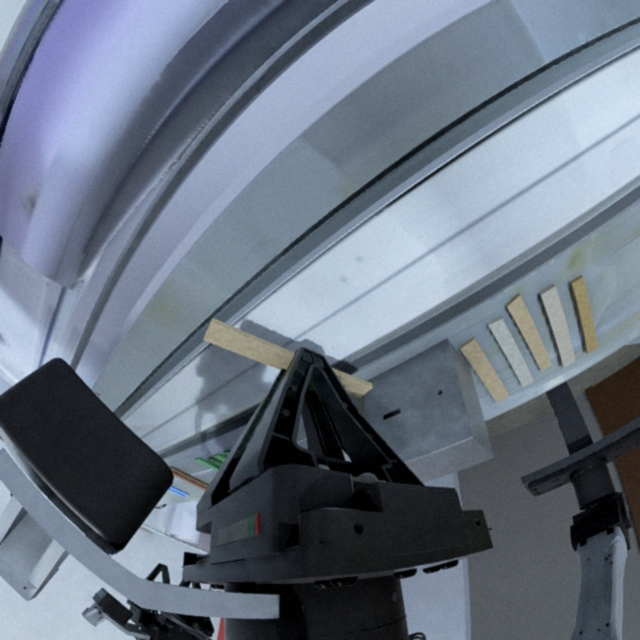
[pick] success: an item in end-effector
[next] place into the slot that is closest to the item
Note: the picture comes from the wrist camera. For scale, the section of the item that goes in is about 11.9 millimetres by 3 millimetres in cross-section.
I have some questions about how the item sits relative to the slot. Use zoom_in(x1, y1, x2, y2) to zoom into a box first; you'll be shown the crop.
zoom_in(310, 340, 430, 460)
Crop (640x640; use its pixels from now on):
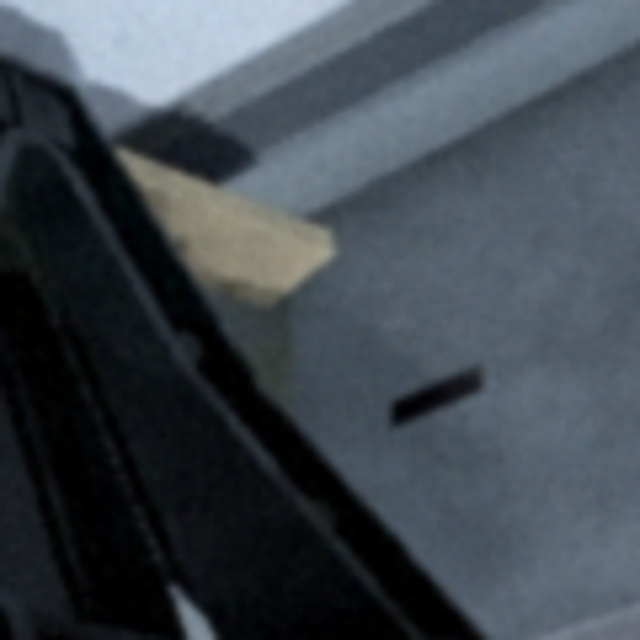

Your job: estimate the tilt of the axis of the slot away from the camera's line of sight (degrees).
44°

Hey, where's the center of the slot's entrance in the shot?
(436, 396)

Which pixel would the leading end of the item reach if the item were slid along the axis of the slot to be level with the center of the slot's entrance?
(484, 413)

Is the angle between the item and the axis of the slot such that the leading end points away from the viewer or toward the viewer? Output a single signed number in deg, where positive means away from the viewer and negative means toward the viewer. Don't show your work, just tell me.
-2

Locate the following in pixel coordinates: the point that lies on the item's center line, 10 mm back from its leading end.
(226, 244)

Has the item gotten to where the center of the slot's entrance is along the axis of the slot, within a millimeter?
No

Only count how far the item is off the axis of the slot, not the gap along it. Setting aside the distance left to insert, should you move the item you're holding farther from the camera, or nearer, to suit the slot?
Farther

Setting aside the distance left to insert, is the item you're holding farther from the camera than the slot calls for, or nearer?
Nearer

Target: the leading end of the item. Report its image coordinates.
(302, 271)

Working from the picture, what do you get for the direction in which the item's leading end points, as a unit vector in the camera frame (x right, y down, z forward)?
[0.83, 0.38, 0.41]

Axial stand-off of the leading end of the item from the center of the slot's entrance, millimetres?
35.4 mm

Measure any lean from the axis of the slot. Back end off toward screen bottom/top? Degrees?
Toward screen bottom, 15°
